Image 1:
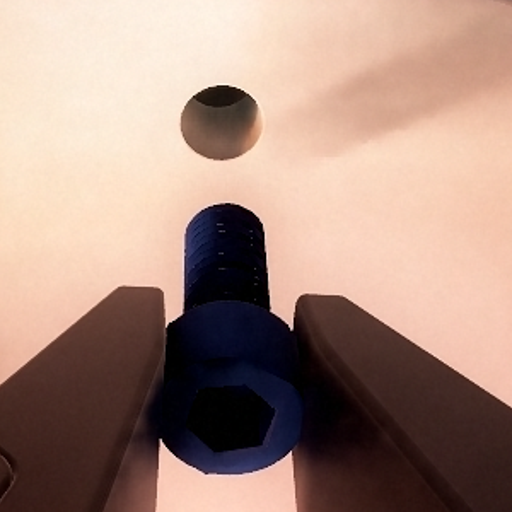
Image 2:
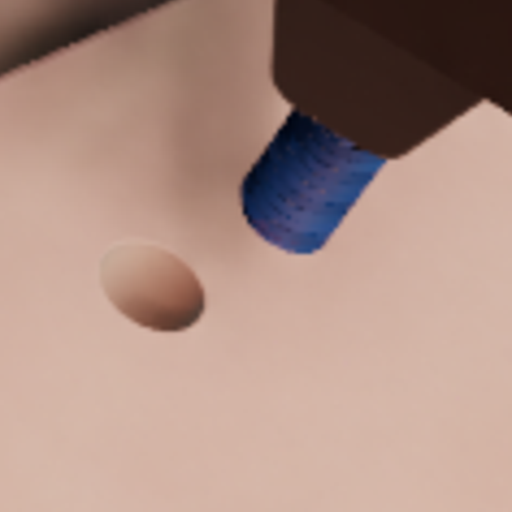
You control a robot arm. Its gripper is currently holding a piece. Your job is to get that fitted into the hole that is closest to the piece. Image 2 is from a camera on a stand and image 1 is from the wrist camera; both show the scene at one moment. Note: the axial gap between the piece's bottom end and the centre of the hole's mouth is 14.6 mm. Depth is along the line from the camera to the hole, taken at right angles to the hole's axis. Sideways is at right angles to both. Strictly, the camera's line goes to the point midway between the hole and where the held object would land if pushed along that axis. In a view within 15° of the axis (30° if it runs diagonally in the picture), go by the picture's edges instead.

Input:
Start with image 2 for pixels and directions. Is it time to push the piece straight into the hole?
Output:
Not yet. Shift the piece 5.4 mm left. Then slide it straight in.

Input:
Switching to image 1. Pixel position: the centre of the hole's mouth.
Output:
(221, 123)

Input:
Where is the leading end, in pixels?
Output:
(224, 234)

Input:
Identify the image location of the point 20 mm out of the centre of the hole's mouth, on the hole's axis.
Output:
(227, 214)

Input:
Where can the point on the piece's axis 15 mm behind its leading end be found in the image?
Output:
(227, 321)

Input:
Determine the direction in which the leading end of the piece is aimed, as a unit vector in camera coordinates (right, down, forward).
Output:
[0.03, -0.46, 0.89]

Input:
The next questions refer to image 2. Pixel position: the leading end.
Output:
(283, 212)

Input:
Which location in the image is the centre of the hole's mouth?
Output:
(153, 285)

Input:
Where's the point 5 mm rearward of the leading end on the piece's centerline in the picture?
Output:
(311, 173)

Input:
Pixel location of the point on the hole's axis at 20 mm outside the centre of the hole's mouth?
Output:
(255, 128)

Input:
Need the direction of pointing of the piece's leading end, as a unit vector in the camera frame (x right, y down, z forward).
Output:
[-0.43, 0.61, 0.67]

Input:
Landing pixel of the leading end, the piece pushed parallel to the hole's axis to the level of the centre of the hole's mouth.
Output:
(208, 324)

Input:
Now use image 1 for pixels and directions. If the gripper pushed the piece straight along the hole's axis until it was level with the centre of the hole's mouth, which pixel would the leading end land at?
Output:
(220, 167)

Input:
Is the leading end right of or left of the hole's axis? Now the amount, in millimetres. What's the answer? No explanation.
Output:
0.4 mm left

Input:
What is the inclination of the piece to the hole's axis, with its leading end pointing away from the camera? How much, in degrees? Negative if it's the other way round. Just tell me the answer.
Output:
-1.2
